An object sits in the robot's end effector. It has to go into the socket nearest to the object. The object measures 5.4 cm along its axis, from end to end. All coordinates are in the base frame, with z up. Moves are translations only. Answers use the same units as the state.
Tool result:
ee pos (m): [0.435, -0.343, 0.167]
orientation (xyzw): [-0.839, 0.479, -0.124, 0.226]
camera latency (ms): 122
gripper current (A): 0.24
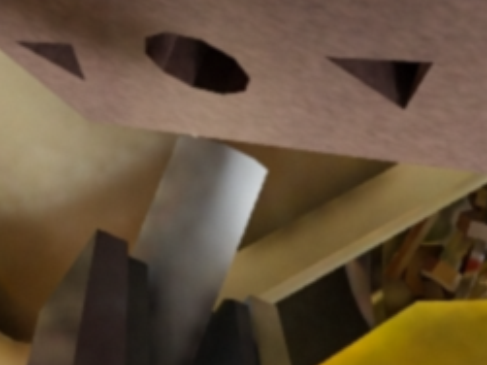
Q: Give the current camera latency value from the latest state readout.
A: 122 ms
